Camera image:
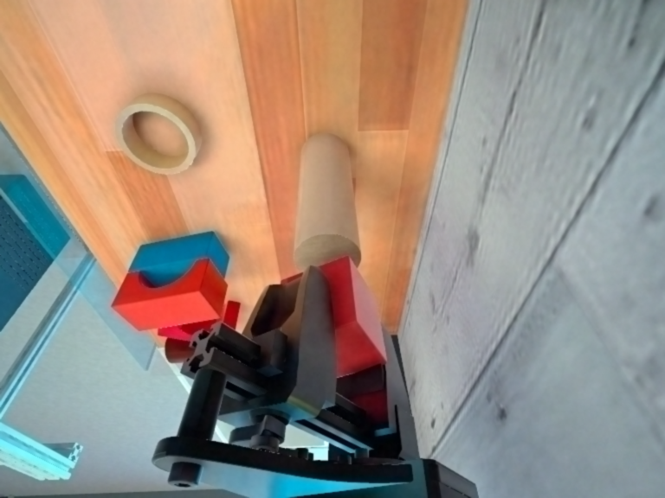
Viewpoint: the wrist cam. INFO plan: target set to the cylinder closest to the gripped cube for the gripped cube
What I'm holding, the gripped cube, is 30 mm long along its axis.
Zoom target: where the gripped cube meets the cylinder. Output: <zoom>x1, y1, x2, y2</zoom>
<zoom>240, 200, 400, 360</zoom>
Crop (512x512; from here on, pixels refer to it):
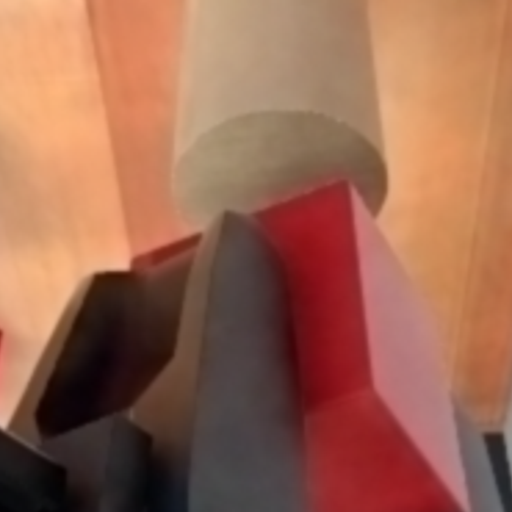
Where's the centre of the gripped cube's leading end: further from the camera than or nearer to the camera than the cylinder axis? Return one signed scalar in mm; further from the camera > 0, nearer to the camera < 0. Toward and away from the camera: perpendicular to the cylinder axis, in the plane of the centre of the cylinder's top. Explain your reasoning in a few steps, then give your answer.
Leading end at x=288, y=287, cylinder at x=280, y=189
Gap along the axis ≈ 14.0 mm
Pushed straight on, it lands at x=285, y=207
Its miss has a component of 17.8 px further from the camera
Scale that way ≈ 5.09 px/mm
Offset = 17.8 / 5.09 = 3.5 mm
Final answer: 3.5
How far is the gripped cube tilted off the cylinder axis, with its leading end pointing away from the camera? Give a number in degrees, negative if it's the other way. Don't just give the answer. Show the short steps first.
Leading end at x=288, y=287
10 mm back along its center line: x=291, y=350
If it were straight, that would be at x=290, y=351
The difference has a component of 1.7 px nearer to the camera
At about 4.91 px/mm, that's 1.7 / 4.91 = 0.3 mm
Its back end leans asin(0.3 / 10) = 2° that way, so its leading end points further from the camera
Final answer: 2
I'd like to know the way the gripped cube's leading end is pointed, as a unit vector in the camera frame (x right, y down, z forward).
[-0.04, -0.67, 0.74]
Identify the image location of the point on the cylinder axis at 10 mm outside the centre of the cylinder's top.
x=281, y=246
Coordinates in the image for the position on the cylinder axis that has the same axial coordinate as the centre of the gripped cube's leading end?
x=282, y=269
